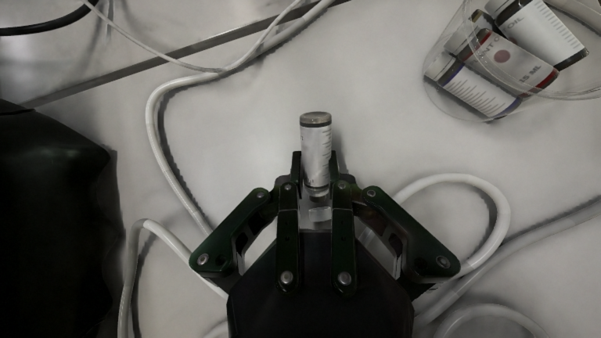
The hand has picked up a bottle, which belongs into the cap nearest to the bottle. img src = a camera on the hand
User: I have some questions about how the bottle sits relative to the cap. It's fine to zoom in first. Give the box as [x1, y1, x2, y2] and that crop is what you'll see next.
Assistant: [270, 130, 380, 240]
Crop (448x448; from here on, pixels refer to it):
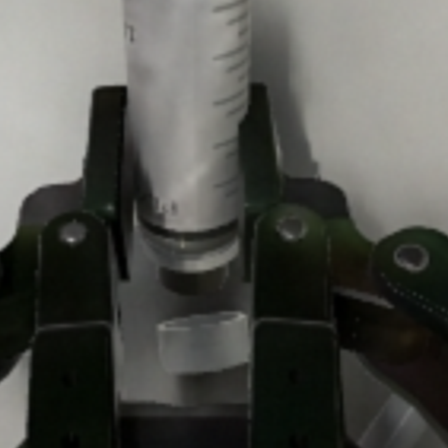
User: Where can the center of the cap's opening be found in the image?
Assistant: [201, 321]
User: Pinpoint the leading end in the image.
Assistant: [192, 273]
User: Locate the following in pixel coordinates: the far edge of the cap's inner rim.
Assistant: [200, 316]
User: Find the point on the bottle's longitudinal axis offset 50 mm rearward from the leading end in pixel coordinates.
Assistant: [187, 73]
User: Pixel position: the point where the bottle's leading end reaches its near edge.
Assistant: [193, 297]
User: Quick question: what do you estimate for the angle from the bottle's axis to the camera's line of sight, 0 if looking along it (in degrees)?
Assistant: 51.6 degrees
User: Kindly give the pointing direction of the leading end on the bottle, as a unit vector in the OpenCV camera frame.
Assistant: [0.06, 0.87, 0.49]
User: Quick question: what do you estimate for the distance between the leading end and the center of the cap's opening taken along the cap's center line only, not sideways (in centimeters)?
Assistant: 1.2 cm
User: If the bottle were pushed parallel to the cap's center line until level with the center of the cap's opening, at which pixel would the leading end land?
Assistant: [199, 326]
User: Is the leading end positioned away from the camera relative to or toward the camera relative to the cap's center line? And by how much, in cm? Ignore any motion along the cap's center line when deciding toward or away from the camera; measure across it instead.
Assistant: Hard to tell from this view: probably between 2.9 cm toward and 0.6 cm toward. A closer look or another angle would help.
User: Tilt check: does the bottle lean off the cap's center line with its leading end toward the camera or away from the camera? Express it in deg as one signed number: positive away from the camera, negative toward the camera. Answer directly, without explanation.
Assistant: 34.2
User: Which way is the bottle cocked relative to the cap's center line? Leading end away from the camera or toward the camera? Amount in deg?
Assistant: away, 34.2 degrees
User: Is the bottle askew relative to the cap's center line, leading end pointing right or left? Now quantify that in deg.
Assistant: left, 5.6 degrees
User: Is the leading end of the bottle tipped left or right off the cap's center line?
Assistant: left
